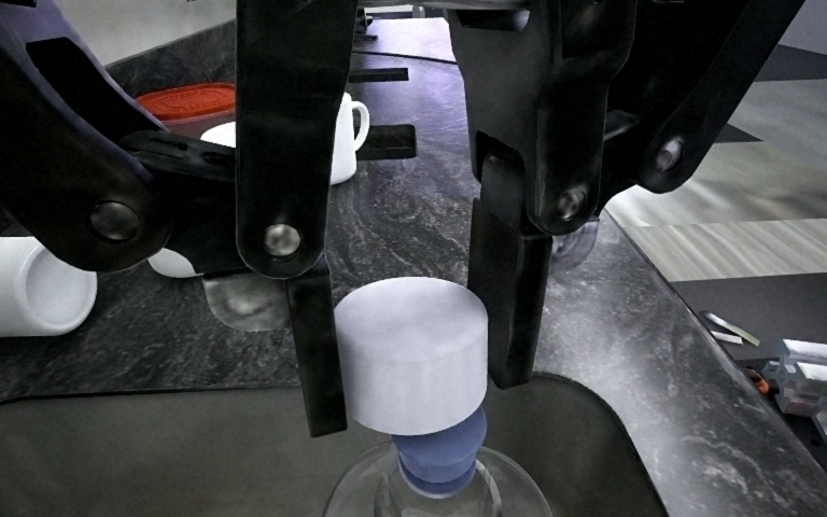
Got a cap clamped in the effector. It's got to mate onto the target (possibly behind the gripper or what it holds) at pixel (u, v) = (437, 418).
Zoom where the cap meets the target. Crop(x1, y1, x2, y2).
crop(240, 217, 540, 517)
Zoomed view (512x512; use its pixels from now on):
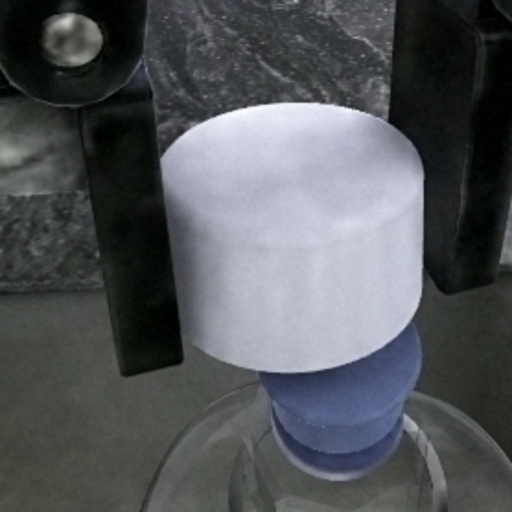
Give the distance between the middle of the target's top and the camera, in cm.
9.9 cm
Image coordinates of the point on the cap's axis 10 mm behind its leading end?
(290, 211)
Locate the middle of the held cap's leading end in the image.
(293, 278)
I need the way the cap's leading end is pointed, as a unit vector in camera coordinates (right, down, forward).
[0.04, 0.92, 0.39]
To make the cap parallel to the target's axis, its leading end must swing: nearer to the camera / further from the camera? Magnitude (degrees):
11 deg further
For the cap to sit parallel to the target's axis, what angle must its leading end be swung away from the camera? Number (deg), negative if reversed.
11
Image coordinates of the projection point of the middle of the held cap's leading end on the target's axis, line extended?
(337, 318)
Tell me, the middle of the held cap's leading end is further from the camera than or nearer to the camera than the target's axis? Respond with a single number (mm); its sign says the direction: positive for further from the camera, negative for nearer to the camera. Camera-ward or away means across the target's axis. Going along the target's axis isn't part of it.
6.3
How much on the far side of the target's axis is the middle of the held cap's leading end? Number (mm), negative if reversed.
6.3
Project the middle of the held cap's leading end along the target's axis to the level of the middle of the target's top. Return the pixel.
(294, 303)
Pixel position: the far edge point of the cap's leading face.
(294, 207)
